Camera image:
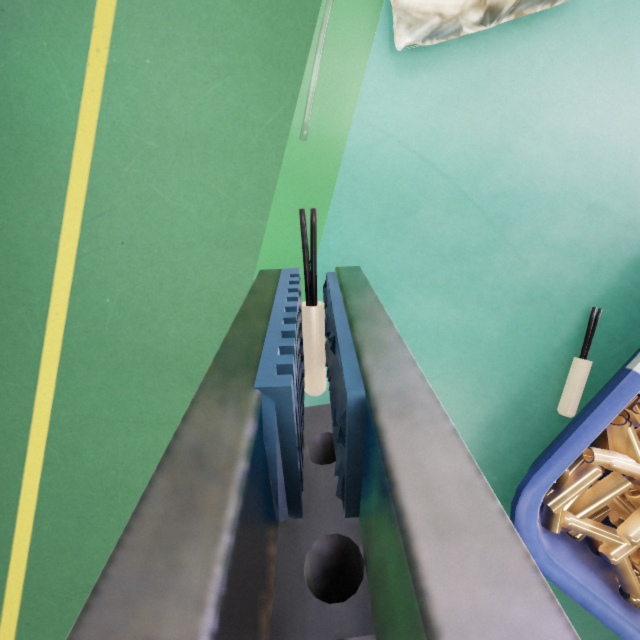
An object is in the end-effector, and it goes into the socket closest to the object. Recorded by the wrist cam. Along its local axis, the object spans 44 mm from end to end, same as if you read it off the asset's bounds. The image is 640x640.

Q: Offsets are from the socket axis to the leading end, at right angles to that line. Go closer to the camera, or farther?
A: Farther.
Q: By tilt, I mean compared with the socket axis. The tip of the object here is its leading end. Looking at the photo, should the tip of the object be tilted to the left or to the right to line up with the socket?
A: To the right.
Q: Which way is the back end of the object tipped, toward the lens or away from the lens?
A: Away from the lens
